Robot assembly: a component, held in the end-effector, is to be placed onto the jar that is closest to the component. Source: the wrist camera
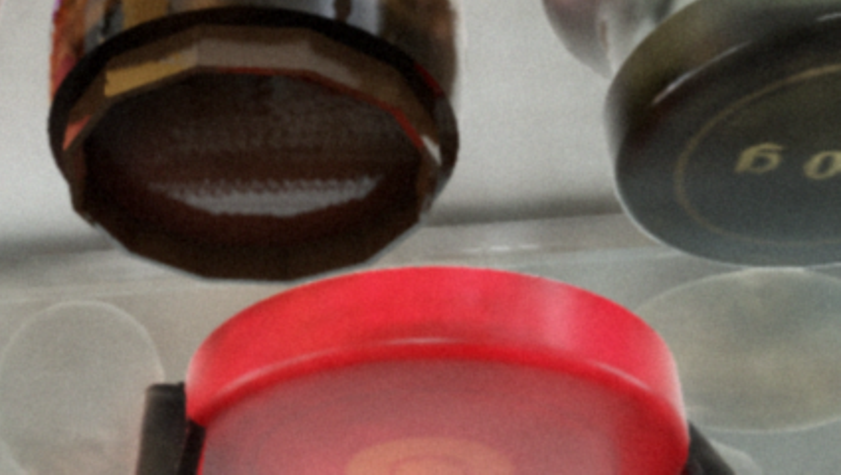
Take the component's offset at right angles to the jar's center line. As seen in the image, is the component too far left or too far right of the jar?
Too far right
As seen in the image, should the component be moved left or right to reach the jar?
Left
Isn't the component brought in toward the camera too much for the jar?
No
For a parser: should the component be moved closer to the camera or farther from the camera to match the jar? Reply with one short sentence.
It should be moved closer to the camera.
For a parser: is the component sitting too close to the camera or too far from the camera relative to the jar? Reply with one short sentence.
It is too far from the camera.
